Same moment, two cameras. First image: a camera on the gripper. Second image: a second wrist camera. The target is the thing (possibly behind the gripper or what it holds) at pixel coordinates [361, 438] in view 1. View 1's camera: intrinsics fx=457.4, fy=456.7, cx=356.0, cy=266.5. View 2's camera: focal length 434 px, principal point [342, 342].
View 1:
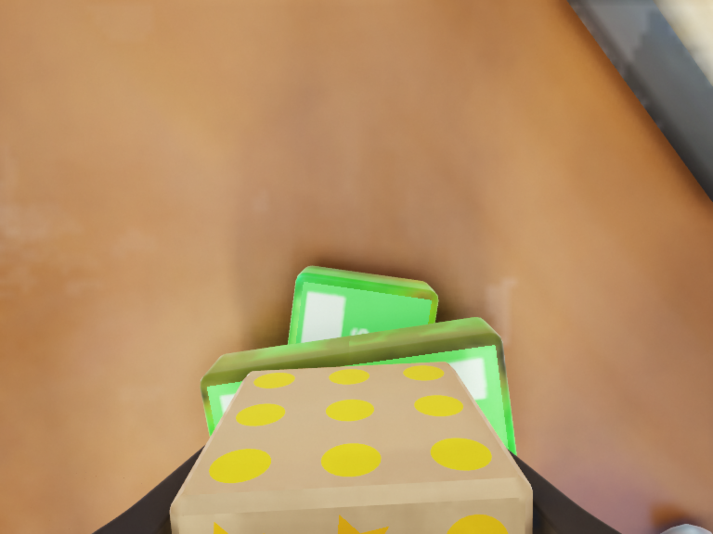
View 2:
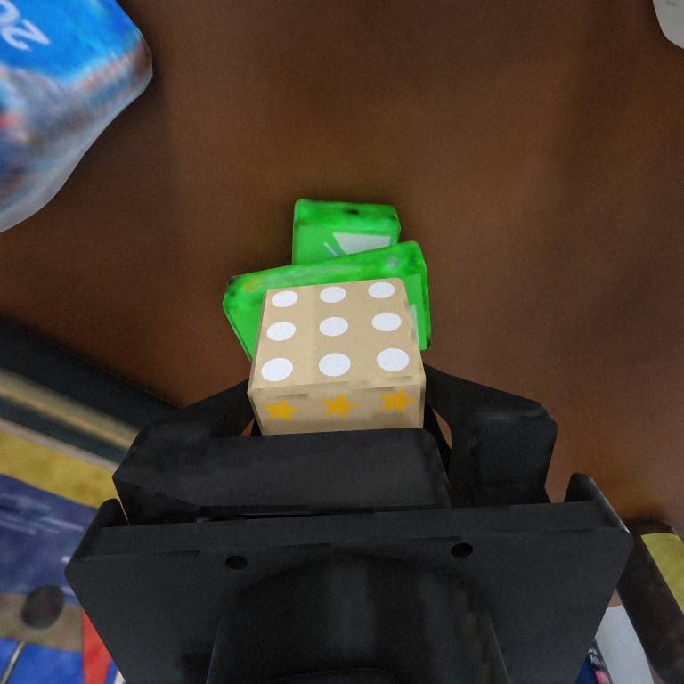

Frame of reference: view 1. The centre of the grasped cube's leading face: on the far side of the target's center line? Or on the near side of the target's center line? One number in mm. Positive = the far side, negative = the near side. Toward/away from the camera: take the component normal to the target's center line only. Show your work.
View 1: leading end at [353, 460], target at [361, 438]
View 2: leading end at [339, 332], target at [333, 331]
Let g be the gap along the axis, d the offset away from view 1's camera, and s the offset to the right in view 1
s ≈ -2.4 mm
In view 1 it looks 5.4 mm out along the axis: 0.47 g + 0.88 d + 0.02 s = 5.4
In view 2 it looks 0.5 mm out along the axis: 0.67 g - 0.75 d + 0.03 s = 0.5
Solving: g = 4.9 mm, d = 3.6 mm
Answer: 3.6

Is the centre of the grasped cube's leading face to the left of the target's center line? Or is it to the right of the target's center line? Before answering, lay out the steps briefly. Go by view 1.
Leading end at [353, 460], target at [361, 438]
Gap along the axis ≈ 4.9 mm
Pushed straight on, it lands at [353, 450]
Its miss has a component of 8.7 px left
Scale that way ≈ 3.62 px/mm
Offset = 8.7 / 3.62 = 2.4 mm
Answer: Left

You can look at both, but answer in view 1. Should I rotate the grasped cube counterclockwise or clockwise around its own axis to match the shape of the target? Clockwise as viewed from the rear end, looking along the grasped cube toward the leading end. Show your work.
Across its leading end, its midline runs from [254, 465] to [451, 454]
Matched to the target, that would run from [255, 475] to [451, 445]
So it's rolled about 6° clockwise
Answer: Counterclockwise
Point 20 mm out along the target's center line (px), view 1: [363, 481]
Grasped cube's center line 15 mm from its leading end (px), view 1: [354, 495]
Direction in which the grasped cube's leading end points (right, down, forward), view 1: [-0.02, -0.14, 0.99]
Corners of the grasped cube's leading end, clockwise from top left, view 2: [264, 287], [401, 275], [401, 369], [288, 379]
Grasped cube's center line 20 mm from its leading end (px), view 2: [340, 366]
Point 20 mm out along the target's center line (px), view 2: [335, 364]
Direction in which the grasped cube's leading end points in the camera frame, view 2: [-0.03, -0.68, 0.73]
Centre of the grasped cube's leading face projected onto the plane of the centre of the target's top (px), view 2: [338, 325]
